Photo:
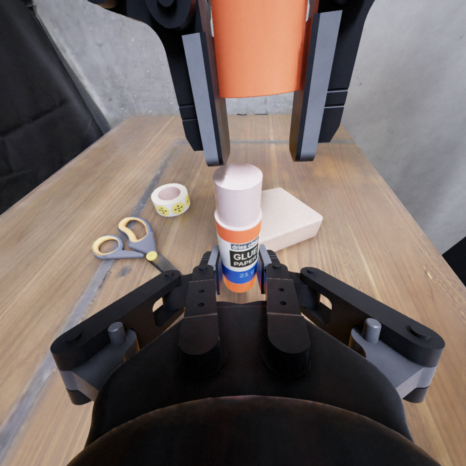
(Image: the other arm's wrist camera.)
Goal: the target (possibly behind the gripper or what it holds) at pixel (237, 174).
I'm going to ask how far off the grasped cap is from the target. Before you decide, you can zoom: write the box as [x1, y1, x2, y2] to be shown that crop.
[140, 0, 420, 280]
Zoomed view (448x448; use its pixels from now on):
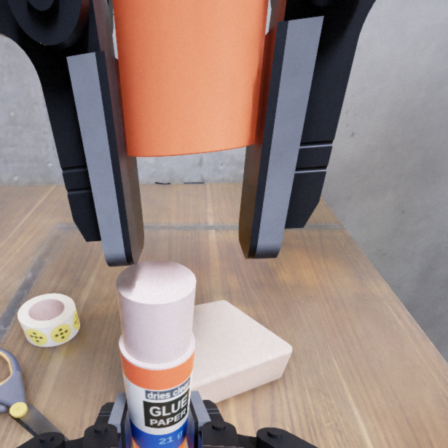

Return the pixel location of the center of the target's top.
(155, 280)

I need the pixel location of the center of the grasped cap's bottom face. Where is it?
(189, 148)

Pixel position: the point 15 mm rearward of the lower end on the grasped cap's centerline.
(189, 50)

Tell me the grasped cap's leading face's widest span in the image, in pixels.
127

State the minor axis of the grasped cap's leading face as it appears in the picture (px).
10

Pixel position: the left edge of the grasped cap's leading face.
(128, 154)

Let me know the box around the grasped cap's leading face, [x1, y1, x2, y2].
[127, 141, 254, 157]

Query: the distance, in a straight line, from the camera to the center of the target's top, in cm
9.7 cm

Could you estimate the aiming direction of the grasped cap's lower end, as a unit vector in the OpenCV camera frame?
[0.08, 0.77, 0.63]

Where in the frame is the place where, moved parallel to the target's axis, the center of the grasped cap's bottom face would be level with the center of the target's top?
(182, 280)

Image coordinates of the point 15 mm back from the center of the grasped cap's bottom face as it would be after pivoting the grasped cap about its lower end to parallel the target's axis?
(194, 49)

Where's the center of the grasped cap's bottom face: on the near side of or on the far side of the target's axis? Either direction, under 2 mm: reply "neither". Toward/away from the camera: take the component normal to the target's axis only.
neither

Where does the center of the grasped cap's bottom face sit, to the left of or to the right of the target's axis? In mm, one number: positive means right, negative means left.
+8

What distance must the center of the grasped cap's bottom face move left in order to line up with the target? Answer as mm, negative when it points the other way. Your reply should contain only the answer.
+8

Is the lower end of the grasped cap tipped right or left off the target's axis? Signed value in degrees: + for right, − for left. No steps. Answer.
+3

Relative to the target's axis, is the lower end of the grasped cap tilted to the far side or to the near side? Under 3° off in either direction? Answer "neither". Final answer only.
Near side

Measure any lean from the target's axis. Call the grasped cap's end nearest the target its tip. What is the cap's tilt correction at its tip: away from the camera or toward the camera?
The tip needs 9° away from the camera.

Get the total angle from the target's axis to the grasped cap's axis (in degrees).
9
